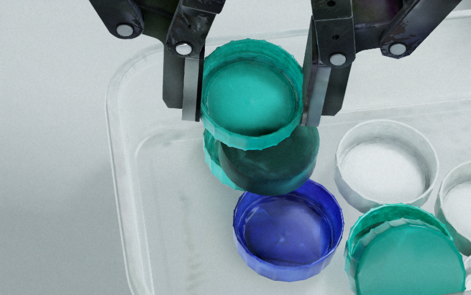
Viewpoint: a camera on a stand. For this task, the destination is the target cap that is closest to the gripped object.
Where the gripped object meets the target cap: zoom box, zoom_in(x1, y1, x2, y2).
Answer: zoom_in(100, 0, 370, 270)
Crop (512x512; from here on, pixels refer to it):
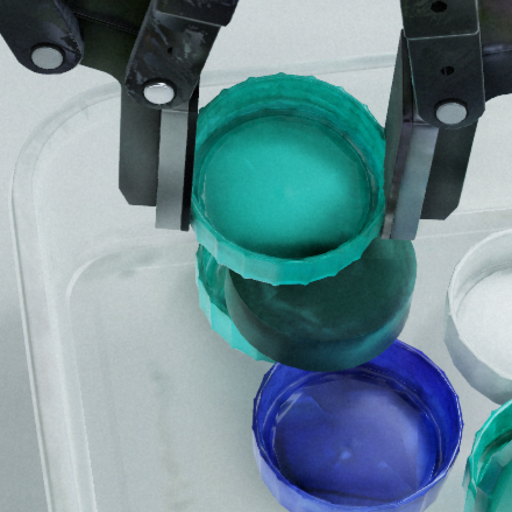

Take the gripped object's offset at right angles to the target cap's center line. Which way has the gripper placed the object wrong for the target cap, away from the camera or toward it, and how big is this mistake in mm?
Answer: Away from the camera, 4.9 mm.

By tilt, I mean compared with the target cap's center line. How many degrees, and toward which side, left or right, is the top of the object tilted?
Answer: 2 degrees, right

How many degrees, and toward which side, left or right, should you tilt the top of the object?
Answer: 2 degrees, left

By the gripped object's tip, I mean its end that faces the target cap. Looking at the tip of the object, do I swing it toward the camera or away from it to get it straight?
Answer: Toward

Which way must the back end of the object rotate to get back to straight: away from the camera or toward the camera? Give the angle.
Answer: Away from the camera, 10°
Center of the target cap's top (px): [322, 260]
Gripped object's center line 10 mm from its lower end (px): [287, 171]
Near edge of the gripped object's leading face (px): [270, 288]
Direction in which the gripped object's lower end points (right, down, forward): [-0.06, 0.41, 0.91]
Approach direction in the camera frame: [-0.05, 0.56, 0.83]
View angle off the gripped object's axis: 27°
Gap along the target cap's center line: 13.3 mm
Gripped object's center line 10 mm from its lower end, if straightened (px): [286, 163]
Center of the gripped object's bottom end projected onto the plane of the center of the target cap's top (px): [279, 234]
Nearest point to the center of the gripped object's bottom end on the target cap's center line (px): [328, 221]
